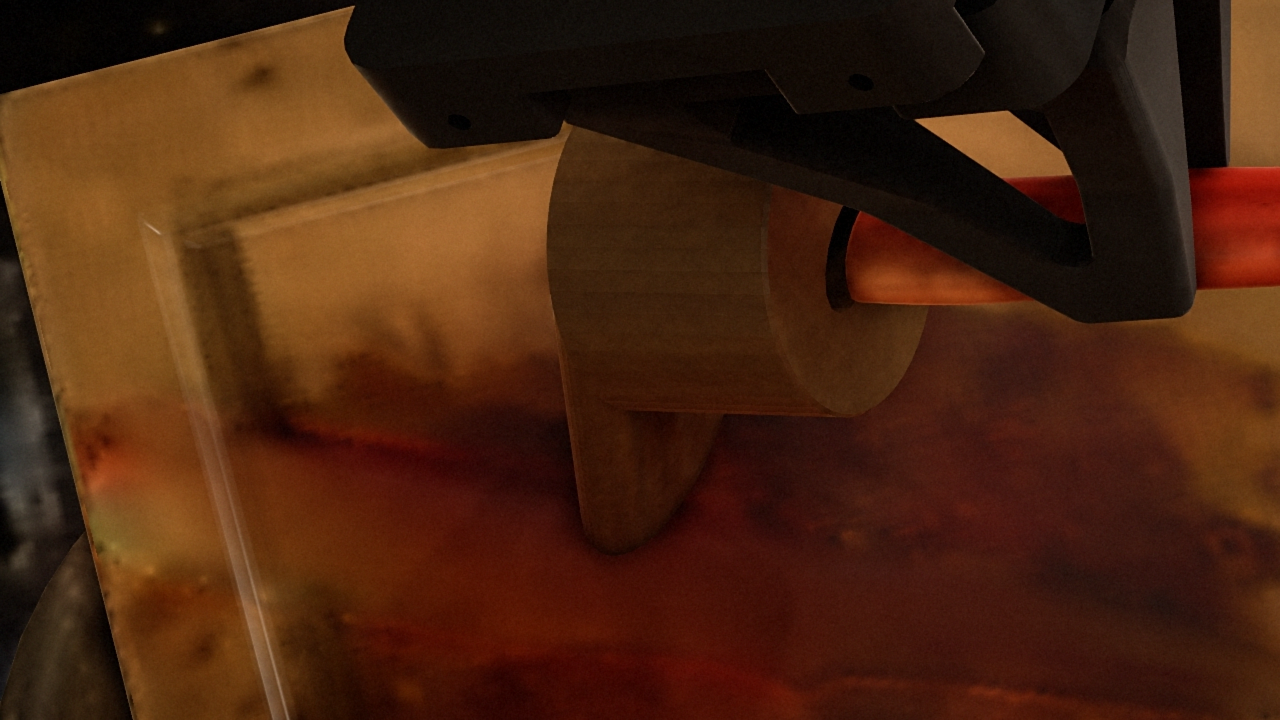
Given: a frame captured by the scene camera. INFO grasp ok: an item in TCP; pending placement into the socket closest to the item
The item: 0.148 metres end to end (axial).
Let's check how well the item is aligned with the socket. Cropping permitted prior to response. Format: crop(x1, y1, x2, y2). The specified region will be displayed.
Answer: crop(570, 0, 1280, 710)
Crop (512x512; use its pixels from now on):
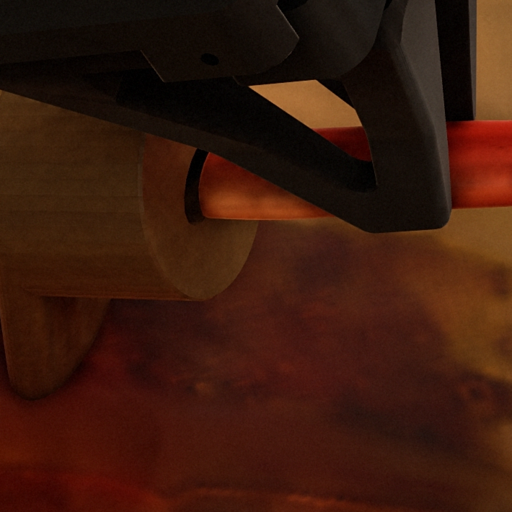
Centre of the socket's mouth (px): [204, 177]
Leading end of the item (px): [208, 177]
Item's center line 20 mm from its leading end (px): [319, 171]
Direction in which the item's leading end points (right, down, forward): [-0.85, 0.03, 0.52]
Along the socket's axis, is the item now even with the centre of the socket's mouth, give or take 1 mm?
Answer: Yes
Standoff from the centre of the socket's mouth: 1 mm
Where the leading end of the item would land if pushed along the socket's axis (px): [205, 177]
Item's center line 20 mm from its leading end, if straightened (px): [318, 178]
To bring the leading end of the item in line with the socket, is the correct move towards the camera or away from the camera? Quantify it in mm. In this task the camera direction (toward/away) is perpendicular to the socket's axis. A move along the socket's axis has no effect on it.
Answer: 0 mm
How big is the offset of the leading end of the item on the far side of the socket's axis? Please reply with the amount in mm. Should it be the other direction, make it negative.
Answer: 0
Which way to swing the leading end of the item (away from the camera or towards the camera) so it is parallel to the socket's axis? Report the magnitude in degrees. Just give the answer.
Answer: 1° away
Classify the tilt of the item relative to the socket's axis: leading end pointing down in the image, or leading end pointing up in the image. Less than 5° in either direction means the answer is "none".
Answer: none
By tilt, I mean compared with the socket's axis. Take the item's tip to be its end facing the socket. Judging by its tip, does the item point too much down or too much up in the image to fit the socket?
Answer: down
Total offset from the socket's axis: 0 mm
